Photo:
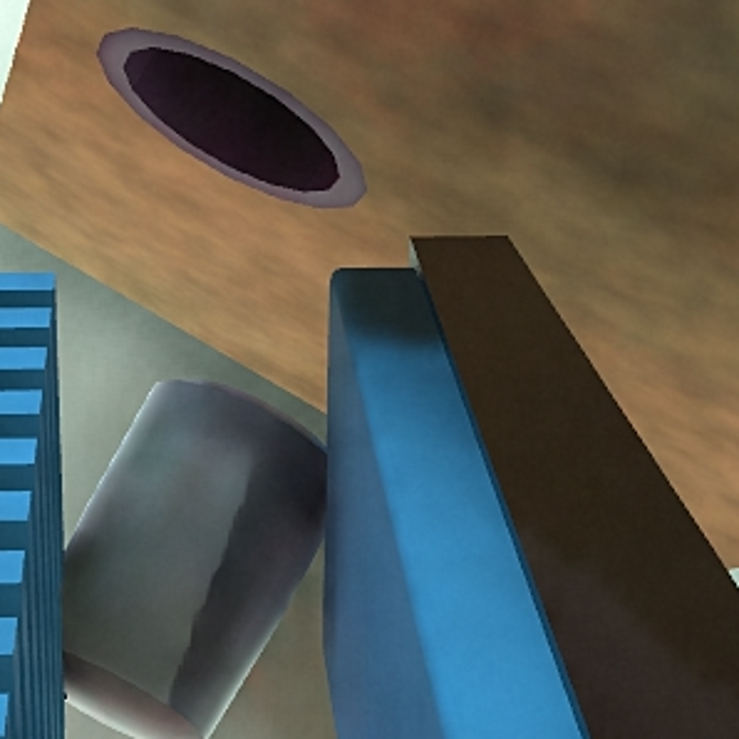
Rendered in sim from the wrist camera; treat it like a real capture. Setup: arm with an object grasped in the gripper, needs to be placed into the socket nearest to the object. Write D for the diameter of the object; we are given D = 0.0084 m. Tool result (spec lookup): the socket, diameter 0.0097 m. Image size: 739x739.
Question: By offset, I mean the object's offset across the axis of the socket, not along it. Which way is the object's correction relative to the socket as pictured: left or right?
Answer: Left

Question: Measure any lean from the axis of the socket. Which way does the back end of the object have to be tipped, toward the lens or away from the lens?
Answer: Away from the lens

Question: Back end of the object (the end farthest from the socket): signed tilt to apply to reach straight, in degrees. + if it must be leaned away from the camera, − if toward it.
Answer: 4°

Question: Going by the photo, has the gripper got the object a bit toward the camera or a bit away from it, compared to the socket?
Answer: A bit toward the camera, 2.7 mm.
